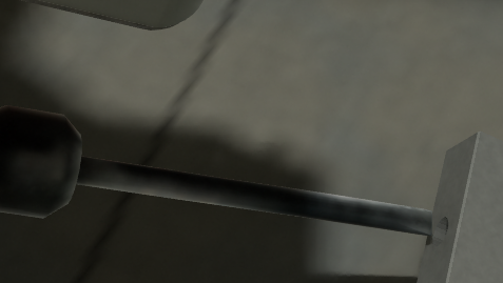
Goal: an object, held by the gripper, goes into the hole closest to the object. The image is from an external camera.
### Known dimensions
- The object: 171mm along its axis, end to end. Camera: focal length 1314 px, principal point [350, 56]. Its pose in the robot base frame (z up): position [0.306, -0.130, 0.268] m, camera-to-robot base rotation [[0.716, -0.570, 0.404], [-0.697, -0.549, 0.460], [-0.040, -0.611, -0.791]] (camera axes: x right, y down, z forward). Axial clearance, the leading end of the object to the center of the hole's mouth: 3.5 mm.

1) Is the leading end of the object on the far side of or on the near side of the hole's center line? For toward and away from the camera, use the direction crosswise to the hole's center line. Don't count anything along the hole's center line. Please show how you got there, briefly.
Leading end at [431, 223], hole at [440, 231]
Gap along the axis ≈ 3.5 mm
Pushed straight in, it lands at [445, 229]
Its miss has a component of 3.5 px to the near side
Scale that way ≈ 1.77 px/mm
Offset = 3.5 / 1.77 = 2.0 mm
Answer: near side
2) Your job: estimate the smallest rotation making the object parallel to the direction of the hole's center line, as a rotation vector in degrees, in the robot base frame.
[0, 7, -10]
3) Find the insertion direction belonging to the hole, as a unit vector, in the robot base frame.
[0.51, -0.70, -0.50]
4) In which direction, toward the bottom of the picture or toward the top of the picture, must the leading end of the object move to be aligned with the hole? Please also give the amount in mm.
down, 0.9 mm
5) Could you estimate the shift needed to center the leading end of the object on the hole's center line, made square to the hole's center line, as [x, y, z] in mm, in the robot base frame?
[-0.4, 1.1, -1.9]
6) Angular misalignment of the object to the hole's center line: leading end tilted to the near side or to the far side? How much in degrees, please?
far side, 3 deg
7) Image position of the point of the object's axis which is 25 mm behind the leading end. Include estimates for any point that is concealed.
[325, 205]
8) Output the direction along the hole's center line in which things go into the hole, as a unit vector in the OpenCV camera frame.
[0.88, 0.39, 0.28]
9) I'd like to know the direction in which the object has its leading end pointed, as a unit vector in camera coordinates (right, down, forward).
[0.92, 0.20, 0.34]
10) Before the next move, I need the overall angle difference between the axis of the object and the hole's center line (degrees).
12 deg
